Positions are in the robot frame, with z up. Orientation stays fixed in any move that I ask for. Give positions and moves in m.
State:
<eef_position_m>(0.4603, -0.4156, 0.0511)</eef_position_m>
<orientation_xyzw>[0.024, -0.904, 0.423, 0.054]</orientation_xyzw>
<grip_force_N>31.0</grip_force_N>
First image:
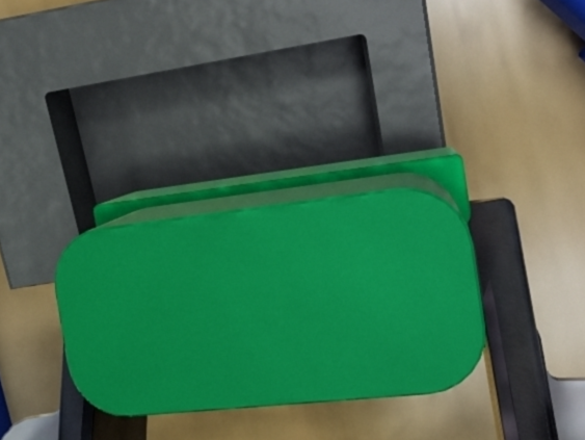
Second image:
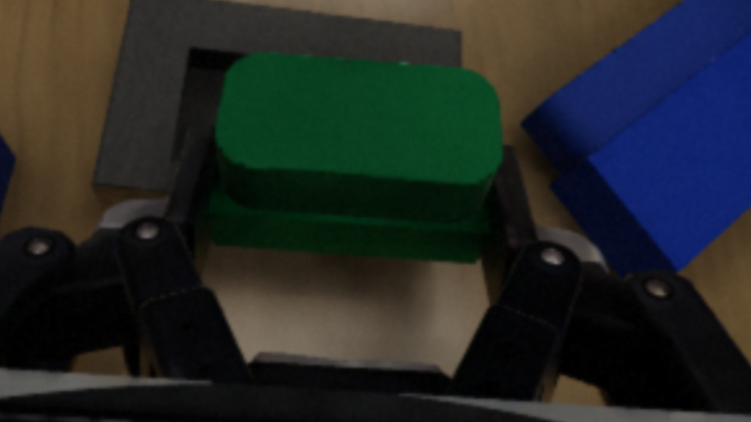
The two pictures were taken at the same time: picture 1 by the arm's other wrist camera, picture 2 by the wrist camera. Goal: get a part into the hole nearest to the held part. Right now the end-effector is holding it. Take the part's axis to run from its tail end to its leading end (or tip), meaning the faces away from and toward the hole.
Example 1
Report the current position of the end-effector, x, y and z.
(0.4603, -0.4156, 0.0511)
